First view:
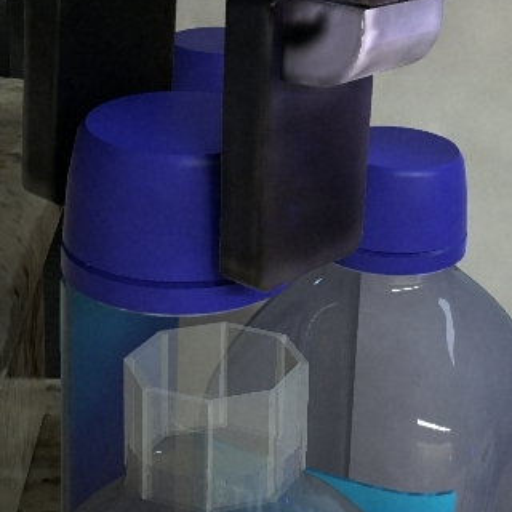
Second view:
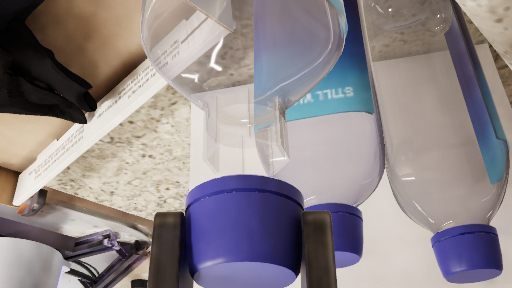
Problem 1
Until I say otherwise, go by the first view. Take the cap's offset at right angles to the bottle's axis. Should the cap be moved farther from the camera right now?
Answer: Yes

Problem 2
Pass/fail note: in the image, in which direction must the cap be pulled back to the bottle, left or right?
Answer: Right

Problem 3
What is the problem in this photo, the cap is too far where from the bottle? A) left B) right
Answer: A

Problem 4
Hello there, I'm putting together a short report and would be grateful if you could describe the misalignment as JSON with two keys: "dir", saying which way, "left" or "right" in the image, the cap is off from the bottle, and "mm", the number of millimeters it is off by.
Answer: {"dir": "left", "mm": 5.0}
